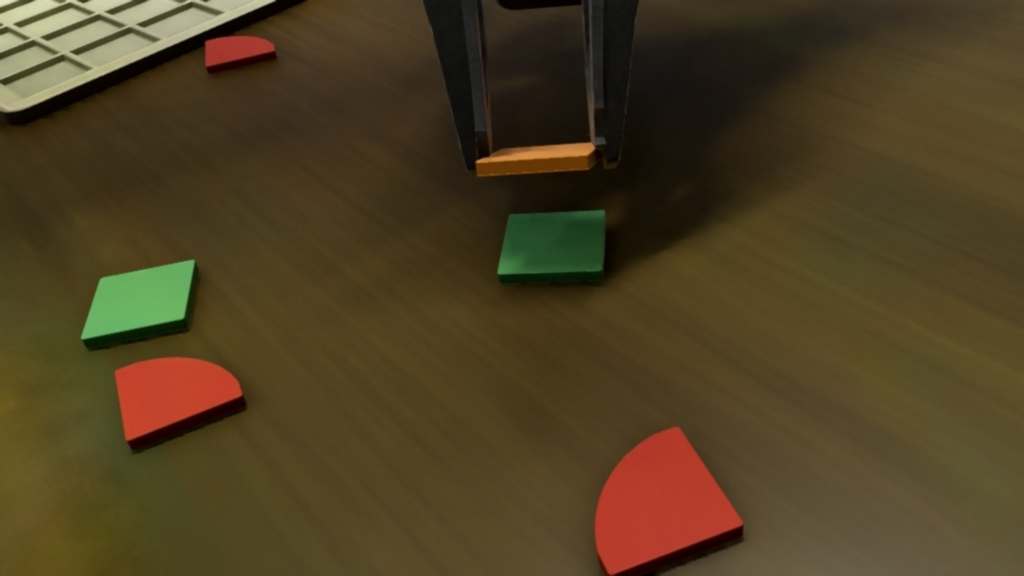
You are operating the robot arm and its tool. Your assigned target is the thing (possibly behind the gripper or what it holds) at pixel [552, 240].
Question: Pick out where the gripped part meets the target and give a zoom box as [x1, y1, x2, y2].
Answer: [400, 30, 680, 310]
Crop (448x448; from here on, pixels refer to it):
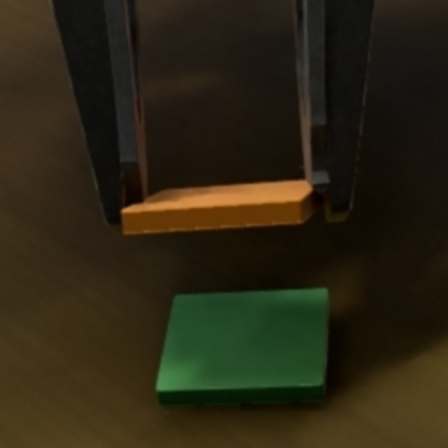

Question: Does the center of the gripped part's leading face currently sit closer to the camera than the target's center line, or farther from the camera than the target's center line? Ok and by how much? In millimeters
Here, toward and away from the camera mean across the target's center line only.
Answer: 3 mm closer

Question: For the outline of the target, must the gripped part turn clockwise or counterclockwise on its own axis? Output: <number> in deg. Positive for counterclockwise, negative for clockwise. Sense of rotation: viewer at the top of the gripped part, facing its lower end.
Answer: 4

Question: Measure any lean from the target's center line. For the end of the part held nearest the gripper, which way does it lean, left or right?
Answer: right

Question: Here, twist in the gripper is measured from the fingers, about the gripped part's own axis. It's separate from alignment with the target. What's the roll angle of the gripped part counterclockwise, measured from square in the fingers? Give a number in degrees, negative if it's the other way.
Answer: -12

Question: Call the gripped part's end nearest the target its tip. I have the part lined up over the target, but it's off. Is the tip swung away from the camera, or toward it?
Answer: Toward the camera.

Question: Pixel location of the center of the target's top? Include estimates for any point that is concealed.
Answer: [244, 337]

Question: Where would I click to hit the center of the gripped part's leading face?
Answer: [228, 217]

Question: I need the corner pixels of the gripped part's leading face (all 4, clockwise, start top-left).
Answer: [122, 235], [164, 211], [327, 201], [302, 223]

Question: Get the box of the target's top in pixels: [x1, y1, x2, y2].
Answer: [154, 287, 329, 390]

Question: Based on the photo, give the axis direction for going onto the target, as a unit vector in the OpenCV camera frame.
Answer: [0.13, 0.78, 0.62]

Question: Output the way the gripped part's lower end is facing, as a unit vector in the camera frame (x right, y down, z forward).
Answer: [0.09, 0.97, 0.24]

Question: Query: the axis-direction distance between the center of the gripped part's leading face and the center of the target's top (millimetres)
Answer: 23

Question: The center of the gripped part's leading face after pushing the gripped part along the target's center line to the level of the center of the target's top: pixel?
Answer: [245, 348]

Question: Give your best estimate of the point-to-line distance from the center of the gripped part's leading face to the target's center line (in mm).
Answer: 3
